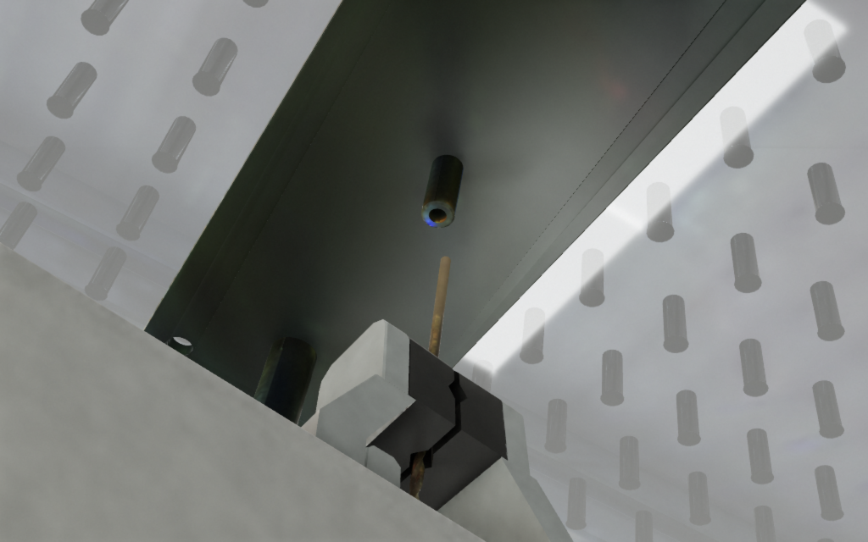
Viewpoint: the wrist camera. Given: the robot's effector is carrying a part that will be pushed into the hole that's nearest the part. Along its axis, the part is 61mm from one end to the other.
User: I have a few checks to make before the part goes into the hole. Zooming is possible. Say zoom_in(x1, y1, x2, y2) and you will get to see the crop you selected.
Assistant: zoom_in(320, 190, 550, 420)
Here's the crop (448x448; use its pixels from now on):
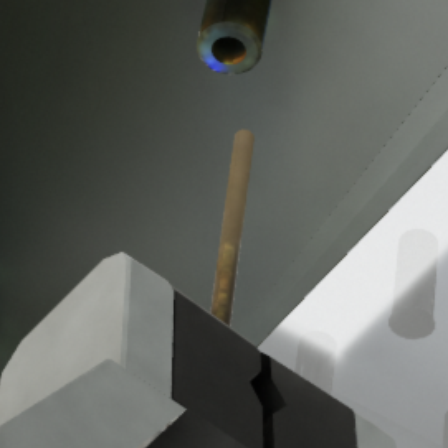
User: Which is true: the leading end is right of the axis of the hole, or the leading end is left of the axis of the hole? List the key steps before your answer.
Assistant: Leading end at (244, 135), hole at (228, 50)
Gap along the axis ≈ 10.3 mm
Pushed straight in, it lands at (256, 71)
Its miss has a component of 31.2 px right
Scale that way ≈ 9.69 px/mm
Offset = 31.2 / 9.69 = 3.2 mm
Answer: right
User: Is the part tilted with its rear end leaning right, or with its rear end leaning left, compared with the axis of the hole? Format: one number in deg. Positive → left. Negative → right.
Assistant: -2
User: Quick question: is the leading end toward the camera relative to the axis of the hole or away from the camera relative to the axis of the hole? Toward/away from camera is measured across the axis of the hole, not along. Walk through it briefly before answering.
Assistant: Leading end at (244, 135), hole at (228, 50)
Gap along the axis ≈ 10.3 mm
Pushed straight in, it lands at (256, 71)
Its miss has a component of 15.0 px away from the camera
Scale that way ≈ 7.48 px/mm
Offset = 15.0 / 7.48 = 2.0 mm
Answer: away
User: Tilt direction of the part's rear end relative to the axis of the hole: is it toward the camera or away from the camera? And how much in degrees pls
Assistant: toward, 3°
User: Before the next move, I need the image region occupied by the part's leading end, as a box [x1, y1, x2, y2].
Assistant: [234, 128, 254, 143]
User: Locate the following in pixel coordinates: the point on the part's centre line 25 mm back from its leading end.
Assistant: (222, 304)
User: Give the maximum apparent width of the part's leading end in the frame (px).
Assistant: 20 px
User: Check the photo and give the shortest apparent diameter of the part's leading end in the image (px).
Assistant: 16 px
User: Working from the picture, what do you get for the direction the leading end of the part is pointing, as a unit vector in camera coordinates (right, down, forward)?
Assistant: [0.09, -0.62, 0.78]
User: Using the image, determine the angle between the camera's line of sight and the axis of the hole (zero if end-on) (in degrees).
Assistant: 39°
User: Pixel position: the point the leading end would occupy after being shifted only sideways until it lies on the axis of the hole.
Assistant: (215, 114)
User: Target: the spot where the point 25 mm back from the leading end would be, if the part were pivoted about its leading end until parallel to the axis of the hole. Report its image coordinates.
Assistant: (211, 314)
